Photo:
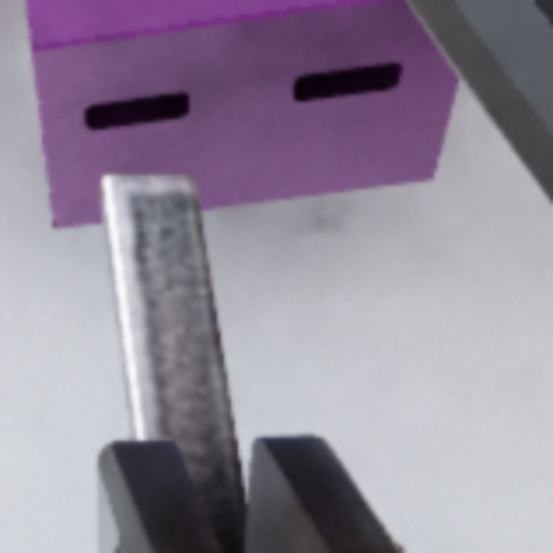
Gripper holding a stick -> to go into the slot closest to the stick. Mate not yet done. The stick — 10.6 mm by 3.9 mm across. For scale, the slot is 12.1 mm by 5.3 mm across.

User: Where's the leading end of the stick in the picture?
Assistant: (146, 179)
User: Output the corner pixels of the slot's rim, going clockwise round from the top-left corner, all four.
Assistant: (83, 105), (189, 91), (189, 117), (85, 131)
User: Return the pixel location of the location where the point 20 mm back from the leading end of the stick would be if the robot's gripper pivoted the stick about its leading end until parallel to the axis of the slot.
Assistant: (170, 337)
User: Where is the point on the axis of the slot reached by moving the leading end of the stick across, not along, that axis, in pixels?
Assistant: (149, 189)
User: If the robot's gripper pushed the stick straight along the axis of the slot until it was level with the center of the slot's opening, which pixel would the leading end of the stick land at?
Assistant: (133, 101)
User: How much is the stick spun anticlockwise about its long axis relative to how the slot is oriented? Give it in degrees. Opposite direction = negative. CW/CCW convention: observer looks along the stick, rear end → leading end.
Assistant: -13
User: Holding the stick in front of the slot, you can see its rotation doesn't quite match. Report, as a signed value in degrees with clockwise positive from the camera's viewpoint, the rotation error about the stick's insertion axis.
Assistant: +13 degrees
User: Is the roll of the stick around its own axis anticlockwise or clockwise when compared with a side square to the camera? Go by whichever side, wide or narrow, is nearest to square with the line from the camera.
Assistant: clockwise
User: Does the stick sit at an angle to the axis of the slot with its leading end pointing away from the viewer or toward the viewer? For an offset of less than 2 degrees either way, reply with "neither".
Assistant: neither
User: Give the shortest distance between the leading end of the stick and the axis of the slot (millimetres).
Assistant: 2.1
